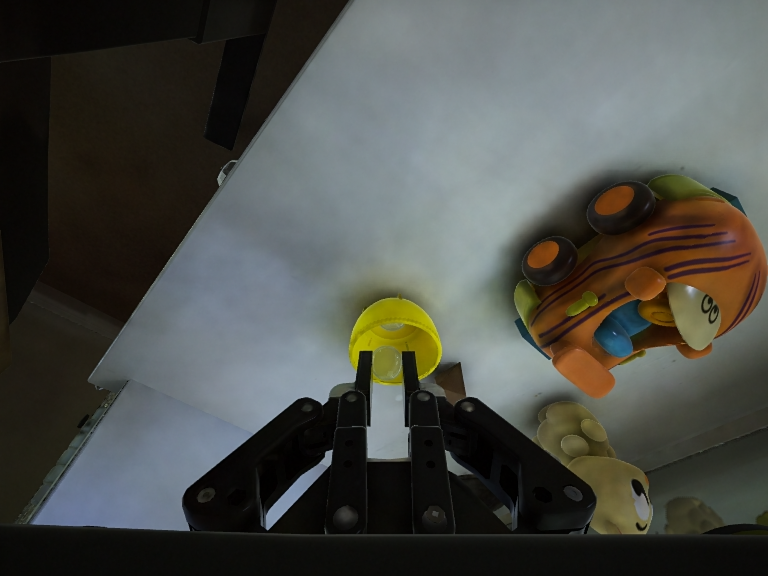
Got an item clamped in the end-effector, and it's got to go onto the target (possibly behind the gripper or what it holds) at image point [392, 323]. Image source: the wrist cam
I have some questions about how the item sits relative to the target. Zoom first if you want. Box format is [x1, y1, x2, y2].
[320, 290, 440, 410]
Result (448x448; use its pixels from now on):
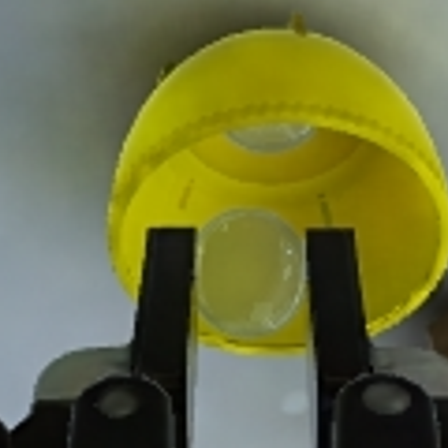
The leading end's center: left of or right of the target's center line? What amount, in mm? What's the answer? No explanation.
left, 5 mm
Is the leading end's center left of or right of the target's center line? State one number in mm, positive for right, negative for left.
-5
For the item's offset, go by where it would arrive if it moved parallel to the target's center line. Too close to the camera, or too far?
Too close.
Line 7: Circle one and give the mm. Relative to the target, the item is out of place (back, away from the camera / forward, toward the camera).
Forward, toward the camera, 7 mm
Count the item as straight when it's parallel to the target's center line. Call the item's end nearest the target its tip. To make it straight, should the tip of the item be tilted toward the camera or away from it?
The tip should be tilted 26° toward the camera.
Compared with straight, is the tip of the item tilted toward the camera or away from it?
The tip is tilted 26° away from the camera.
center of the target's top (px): (270, 126)
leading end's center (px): (246, 266)
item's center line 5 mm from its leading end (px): (247, 279)
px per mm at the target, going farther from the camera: 4.2
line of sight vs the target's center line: 42°
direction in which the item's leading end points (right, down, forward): [-0.01, -0.17, 0.99]
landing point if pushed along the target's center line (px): (242, 99)
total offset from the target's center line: 8 mm
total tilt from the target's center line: 26°
